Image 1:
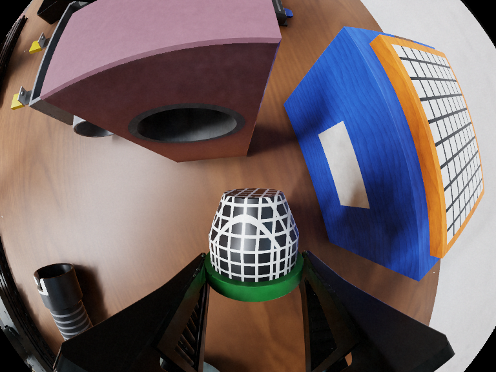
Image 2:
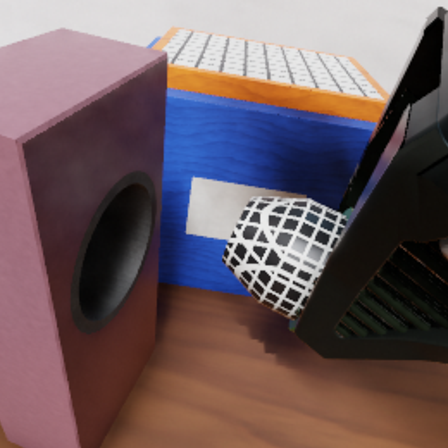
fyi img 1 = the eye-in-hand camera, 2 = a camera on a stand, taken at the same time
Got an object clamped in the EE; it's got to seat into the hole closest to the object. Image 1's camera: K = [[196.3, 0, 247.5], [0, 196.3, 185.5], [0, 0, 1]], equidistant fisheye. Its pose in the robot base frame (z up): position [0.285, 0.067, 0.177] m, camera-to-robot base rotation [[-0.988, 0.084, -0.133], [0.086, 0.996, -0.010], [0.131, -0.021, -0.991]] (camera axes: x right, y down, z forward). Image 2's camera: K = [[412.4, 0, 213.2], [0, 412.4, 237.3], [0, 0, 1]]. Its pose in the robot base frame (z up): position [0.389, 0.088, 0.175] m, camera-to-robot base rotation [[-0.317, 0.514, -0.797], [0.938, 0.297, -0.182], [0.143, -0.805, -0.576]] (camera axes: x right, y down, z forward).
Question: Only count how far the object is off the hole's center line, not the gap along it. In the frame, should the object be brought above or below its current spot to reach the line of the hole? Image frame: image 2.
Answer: Below

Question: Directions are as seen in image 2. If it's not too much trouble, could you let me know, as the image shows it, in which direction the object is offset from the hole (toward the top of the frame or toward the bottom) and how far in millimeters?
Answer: Toward the top of the frame, 19.1 mm

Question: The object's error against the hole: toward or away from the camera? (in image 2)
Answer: Away

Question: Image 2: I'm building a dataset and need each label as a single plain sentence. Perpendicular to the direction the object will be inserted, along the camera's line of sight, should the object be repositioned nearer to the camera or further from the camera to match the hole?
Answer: It should be repositioned nearer to the camera.

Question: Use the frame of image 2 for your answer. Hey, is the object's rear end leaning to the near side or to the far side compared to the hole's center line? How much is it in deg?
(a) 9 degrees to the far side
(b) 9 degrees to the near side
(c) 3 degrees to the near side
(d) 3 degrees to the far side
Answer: d

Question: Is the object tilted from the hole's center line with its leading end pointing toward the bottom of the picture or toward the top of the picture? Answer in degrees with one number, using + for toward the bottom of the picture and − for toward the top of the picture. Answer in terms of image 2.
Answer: -9

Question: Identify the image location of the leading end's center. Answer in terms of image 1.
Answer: (253, 192)

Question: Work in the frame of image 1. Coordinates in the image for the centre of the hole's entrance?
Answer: (186, 128)

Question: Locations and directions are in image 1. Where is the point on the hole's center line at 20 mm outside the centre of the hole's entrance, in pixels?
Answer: (188, 173)

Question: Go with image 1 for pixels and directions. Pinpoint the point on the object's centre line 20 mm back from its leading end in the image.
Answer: (253, 237)

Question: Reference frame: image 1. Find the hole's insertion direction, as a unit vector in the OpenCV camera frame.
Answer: [-0.09, -1.00, 0.01]

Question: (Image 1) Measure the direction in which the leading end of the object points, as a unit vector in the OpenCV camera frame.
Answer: [-0.01, -0.99, -0.13]

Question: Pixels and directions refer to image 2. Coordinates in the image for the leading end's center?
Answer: (238, 228)

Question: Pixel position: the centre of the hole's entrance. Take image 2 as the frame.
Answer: (120, 252)

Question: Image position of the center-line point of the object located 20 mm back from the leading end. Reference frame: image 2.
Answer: (291, 254)

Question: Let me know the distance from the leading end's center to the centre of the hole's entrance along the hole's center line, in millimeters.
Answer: 30.3

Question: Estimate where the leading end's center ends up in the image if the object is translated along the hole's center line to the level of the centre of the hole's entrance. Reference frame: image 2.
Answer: (157, 203)

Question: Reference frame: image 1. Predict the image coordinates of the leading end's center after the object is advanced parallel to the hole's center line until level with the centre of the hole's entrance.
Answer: (247, 121)

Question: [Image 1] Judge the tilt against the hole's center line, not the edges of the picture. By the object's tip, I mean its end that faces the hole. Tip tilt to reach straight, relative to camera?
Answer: 9° away from the camera.

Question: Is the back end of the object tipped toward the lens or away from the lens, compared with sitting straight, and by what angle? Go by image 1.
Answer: Away from the lens, 9°

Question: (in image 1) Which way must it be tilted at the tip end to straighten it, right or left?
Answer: left
